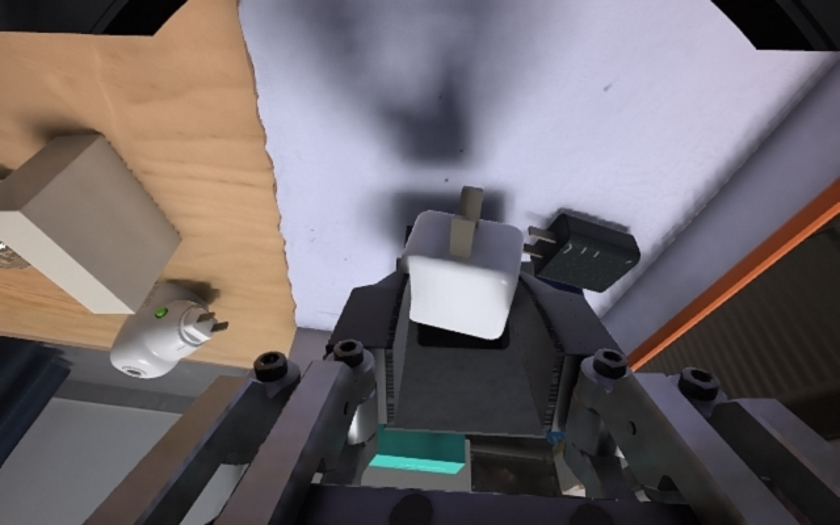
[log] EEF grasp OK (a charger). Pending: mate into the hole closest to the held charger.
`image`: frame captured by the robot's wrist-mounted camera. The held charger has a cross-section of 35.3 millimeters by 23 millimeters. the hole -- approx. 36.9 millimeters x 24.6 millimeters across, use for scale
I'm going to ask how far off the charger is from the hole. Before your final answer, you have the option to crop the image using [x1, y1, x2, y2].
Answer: [340, 160, 580, 400]
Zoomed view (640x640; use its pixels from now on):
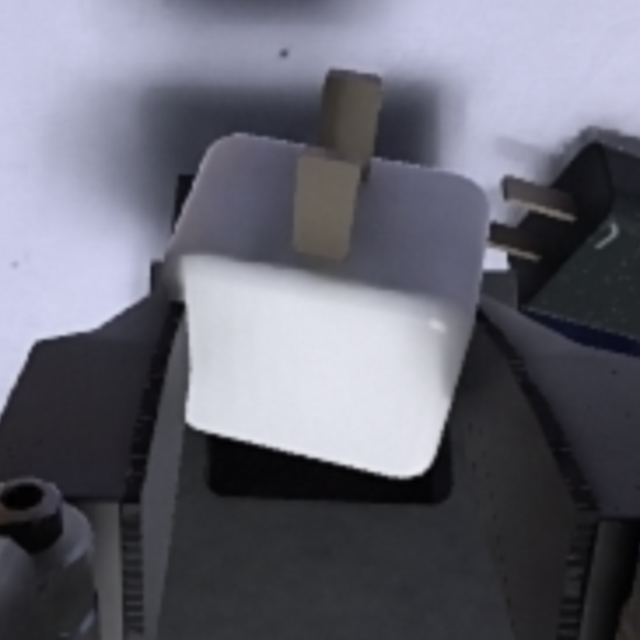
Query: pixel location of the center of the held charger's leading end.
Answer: x=313, y=392
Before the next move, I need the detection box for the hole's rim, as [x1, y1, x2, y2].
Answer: [202, 338, 454, 506]
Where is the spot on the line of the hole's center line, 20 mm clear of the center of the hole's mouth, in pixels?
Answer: x=338, y=382
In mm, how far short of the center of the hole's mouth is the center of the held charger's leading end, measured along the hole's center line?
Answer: Unclear from nearly end-on: about 10 to 27 mm. A look from the side would settle it.
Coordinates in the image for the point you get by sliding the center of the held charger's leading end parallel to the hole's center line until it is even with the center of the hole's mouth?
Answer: x=308, y=415
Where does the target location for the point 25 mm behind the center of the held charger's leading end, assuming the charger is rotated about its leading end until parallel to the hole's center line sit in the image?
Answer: x=324, y=335
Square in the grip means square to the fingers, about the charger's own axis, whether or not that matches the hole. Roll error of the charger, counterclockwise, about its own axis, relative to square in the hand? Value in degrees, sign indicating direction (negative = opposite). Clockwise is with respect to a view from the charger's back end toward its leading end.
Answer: -13
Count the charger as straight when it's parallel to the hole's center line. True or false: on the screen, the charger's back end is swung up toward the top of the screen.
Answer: True
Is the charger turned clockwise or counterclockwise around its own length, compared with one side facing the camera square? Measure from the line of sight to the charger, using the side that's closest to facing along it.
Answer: Clockwise
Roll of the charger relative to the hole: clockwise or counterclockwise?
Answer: Clockwise
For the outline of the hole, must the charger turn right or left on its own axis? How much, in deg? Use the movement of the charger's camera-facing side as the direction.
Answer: 13 degrees right
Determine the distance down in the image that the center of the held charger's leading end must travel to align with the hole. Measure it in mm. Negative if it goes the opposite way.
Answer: 0.7
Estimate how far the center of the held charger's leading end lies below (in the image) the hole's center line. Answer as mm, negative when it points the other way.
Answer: -0.7
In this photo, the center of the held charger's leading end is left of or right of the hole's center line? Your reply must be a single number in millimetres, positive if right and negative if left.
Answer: -2.9
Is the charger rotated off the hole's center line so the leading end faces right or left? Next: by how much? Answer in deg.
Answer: 1 degree left
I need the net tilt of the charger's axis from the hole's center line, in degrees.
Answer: 17
